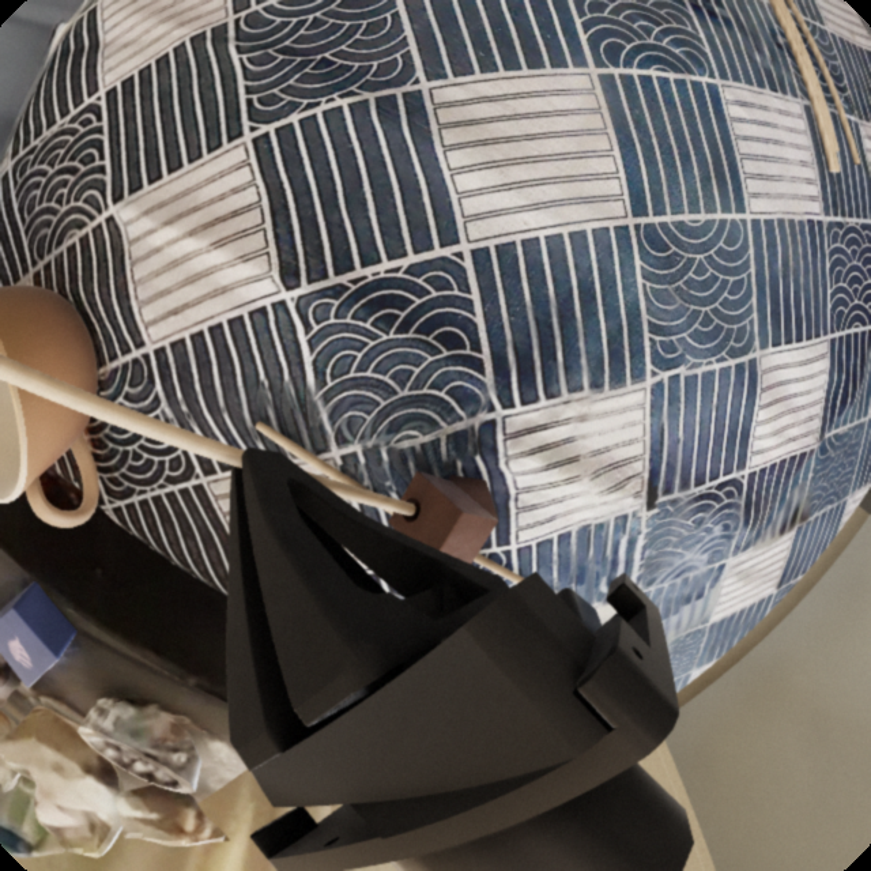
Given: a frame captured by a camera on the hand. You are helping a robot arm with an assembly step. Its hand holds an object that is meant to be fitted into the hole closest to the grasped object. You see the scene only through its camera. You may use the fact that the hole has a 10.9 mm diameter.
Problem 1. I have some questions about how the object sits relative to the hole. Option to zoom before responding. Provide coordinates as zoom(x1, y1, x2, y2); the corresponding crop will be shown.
zoom(330, 440, 470, 580)
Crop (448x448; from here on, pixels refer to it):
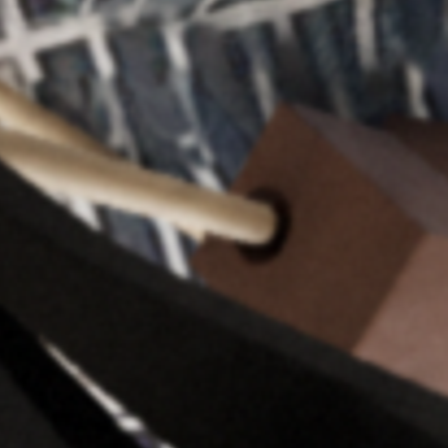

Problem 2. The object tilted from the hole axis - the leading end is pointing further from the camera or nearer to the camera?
further

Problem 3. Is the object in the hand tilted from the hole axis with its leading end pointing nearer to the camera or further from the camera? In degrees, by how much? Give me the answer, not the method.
further, 7 degrees

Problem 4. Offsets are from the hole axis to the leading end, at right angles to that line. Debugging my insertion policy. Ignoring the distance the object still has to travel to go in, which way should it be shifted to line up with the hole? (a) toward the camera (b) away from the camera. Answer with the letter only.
b

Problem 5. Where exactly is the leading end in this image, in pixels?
(262, 224)

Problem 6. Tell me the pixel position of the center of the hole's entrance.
(261, 225)

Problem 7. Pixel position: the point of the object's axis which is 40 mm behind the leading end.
(30, 158)

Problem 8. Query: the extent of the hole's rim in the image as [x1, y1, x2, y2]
[234, 185, 290, 265]

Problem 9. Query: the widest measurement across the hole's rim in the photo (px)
81 px

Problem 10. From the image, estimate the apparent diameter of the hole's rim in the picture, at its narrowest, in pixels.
54 px

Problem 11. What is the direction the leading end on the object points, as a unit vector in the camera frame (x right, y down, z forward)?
[0.58, 0.31, 0.75]

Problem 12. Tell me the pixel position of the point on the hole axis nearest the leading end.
(248, 221)

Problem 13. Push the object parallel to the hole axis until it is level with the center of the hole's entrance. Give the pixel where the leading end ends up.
(276, 227)
